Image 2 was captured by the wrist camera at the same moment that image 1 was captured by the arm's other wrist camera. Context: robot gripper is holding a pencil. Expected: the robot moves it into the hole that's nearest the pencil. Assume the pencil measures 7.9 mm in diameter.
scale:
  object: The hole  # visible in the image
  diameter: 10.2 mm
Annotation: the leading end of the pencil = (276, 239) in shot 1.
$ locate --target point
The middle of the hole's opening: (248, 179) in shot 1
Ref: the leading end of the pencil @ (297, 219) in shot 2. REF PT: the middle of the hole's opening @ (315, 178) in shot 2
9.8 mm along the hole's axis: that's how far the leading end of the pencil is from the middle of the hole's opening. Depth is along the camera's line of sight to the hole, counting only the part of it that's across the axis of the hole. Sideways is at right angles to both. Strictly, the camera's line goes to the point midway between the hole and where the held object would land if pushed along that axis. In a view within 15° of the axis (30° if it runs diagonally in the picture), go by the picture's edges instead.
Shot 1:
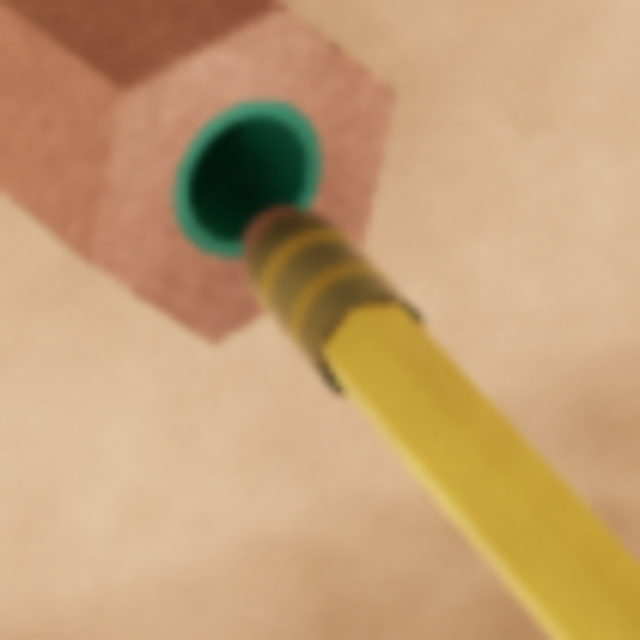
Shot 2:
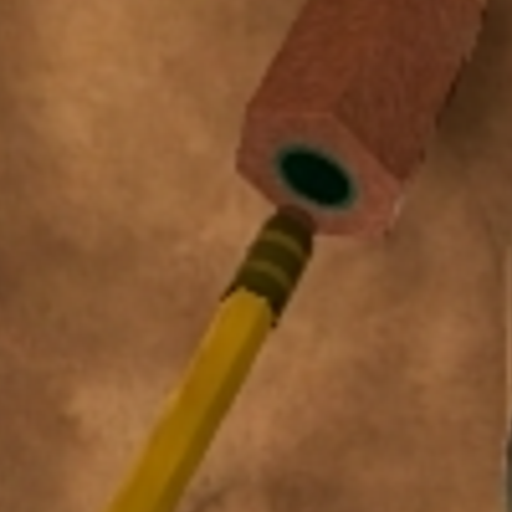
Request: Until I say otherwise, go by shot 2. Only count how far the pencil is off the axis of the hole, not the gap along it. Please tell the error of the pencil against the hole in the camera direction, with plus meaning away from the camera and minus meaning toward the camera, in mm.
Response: -3.2 mm
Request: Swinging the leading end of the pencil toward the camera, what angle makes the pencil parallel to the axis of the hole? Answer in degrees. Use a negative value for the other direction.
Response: 9
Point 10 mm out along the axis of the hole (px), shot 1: (316, 228)
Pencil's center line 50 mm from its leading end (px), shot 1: (587, 592)
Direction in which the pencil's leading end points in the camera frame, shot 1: [-0.36, -0.43, 0.83]
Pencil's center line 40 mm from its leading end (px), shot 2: (180, 438)
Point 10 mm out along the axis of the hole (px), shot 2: (287, 230)
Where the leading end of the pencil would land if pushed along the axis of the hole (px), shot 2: (324, 167)
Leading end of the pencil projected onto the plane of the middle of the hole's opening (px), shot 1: (210, 190)
